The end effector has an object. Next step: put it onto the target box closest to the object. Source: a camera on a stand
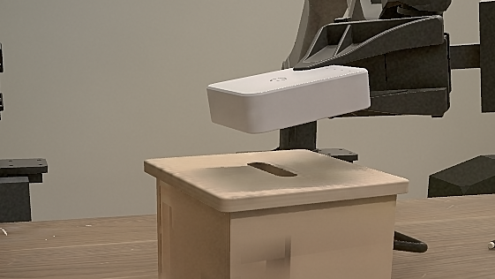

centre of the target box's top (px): (271, 169)
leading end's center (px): (290, 115)
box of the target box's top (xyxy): [141, 148, 413, 198]
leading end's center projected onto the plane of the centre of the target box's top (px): (288, 170)
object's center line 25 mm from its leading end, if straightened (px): (291, 80)

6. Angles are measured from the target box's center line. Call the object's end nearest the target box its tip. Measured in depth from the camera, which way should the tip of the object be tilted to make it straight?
Toward the camera

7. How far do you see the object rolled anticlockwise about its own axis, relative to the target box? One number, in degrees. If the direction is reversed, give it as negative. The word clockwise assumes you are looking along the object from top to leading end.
-1

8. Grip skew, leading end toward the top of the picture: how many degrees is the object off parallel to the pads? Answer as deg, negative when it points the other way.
-90

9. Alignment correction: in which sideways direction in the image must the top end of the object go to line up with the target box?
Right

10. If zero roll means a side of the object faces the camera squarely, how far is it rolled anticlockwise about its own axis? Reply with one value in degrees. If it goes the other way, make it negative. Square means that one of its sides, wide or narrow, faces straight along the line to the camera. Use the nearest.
+28

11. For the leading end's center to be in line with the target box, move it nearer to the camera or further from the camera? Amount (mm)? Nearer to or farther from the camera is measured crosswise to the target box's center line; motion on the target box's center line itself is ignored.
Can't tell exactly from this view: somewhere between 8.0 mm nearer and 9.0 mm further. I'd look again from closer, or from another side.
